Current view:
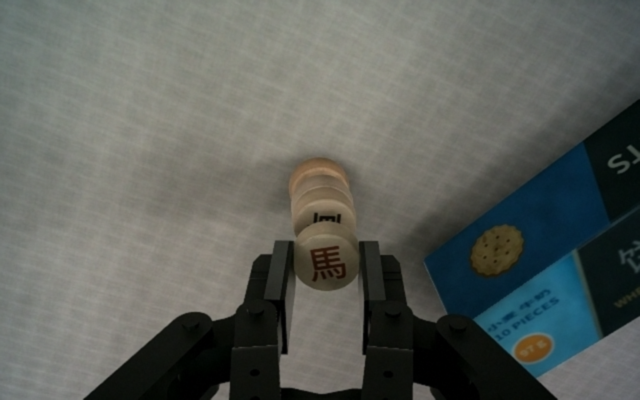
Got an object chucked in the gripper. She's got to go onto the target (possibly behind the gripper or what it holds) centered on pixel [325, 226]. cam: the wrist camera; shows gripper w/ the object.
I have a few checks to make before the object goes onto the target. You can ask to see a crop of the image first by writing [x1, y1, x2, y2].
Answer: [270, 190, 390, 310]
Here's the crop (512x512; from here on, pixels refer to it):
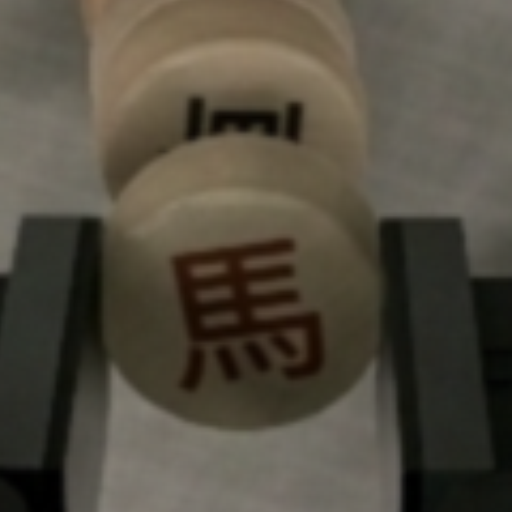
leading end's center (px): (243, 250)
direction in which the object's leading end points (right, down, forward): [0.02, -0.47, 0.88]
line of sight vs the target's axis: 34°
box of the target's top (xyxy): [100, 41, 368, 266]

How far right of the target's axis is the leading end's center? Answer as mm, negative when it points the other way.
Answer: -0.6
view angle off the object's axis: 32°

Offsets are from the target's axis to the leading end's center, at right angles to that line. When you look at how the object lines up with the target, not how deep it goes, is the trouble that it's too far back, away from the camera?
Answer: Yes

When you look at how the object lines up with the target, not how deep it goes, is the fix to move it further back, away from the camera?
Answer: No
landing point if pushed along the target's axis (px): (232, 179)

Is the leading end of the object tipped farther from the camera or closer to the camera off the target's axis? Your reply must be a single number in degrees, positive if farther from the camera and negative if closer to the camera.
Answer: 4

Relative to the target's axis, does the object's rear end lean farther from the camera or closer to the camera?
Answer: closer
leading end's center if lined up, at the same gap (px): (246, 228)

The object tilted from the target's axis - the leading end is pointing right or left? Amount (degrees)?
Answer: 5° right

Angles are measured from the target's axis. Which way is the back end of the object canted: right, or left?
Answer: It's canted left.
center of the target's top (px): (235, 157)
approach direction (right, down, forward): [-0.08, -0.52, 0.85]
